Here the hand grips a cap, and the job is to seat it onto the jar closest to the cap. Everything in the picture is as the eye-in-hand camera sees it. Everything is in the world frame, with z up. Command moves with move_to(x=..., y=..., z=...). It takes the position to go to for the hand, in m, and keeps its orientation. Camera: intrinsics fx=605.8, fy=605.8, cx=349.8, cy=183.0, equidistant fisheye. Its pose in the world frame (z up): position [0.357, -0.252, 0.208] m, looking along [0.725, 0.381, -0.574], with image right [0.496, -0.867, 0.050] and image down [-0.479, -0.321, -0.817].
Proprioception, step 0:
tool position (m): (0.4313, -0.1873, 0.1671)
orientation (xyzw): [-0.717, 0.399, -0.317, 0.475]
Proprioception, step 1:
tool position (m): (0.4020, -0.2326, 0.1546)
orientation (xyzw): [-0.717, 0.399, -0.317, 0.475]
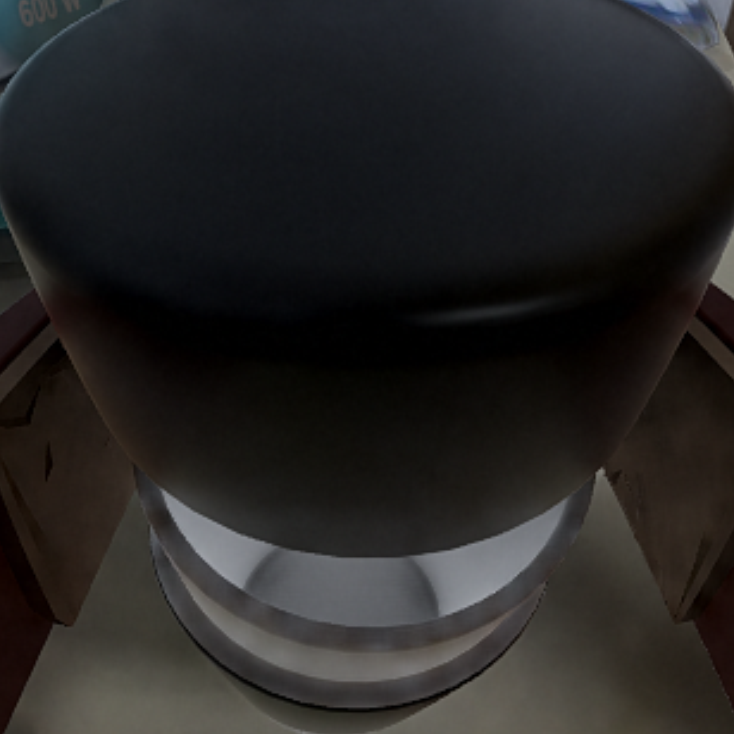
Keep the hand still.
move_to(x=0.4020, y=-0.2326, z=0.1546)

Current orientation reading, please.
[-0.717, 0.399, -0.317, 0.475]

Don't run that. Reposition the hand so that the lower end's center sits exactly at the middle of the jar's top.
move_to(x=0.3949, y=-0.2370, z=0.1464)
